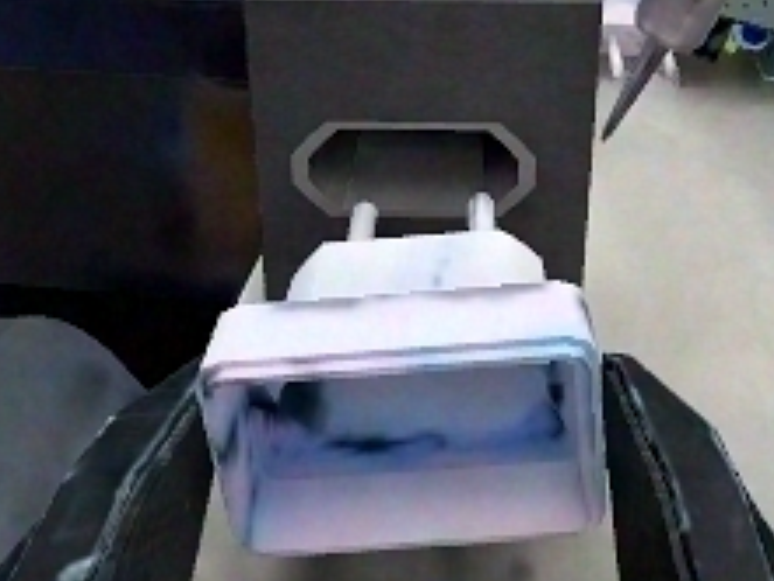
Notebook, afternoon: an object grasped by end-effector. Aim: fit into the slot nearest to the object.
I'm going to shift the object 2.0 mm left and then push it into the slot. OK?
Yes. It's already straight, so go ahead.
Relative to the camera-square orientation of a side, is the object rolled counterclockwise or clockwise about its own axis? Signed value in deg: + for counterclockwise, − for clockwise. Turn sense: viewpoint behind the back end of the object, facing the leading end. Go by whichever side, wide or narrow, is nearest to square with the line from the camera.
+9
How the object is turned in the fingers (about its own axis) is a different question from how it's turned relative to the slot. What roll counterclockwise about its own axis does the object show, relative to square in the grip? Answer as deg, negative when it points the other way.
+8
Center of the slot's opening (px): (413, 171)
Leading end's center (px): (422, 202)
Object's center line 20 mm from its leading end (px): (417, 284)
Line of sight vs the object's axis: 34 deg
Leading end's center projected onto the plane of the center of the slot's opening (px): (425, 171)
